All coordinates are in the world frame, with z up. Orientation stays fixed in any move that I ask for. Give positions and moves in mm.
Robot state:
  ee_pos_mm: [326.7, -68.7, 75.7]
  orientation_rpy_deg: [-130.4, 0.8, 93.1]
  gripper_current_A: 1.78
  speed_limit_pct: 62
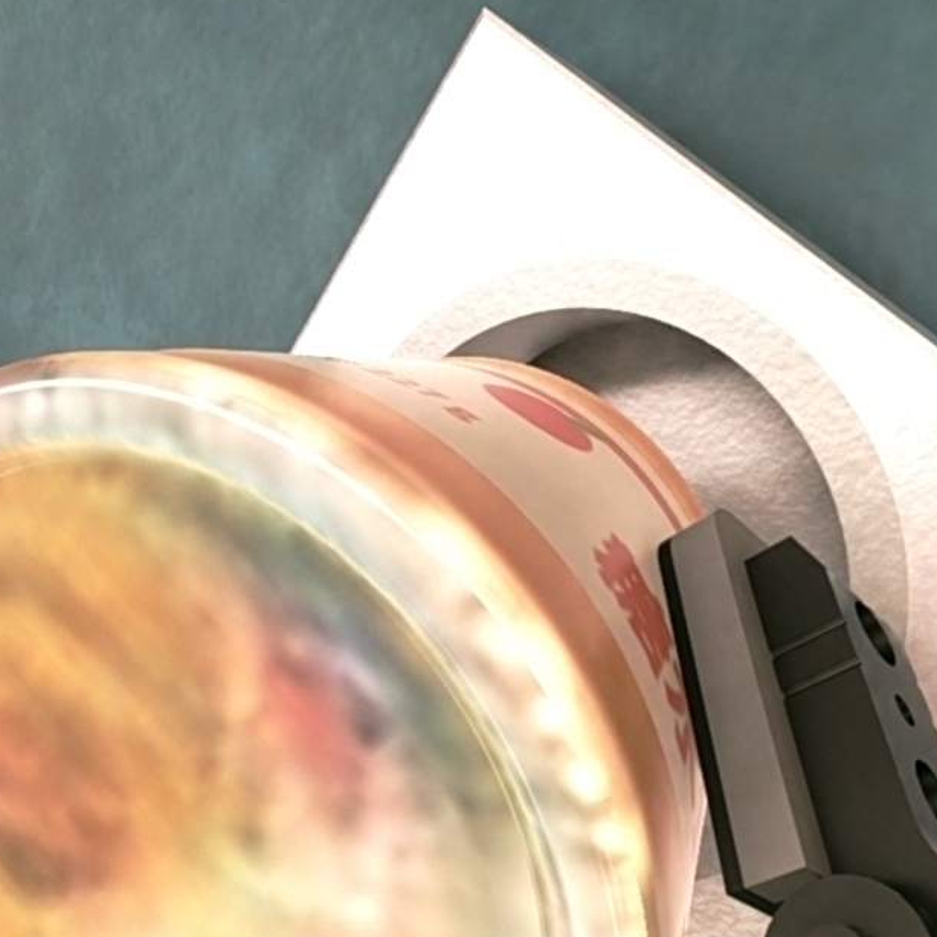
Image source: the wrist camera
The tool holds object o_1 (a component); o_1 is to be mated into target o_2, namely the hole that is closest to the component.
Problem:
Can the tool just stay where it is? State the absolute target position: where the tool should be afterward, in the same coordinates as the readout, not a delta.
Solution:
[326.7, -68.7, 75.7]
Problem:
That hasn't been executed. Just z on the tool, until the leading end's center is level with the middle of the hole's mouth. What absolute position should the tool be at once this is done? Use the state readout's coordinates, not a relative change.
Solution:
[326.7, -68.7, 56.8]
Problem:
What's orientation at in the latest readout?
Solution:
[-130.4, 0.8, 93.1]
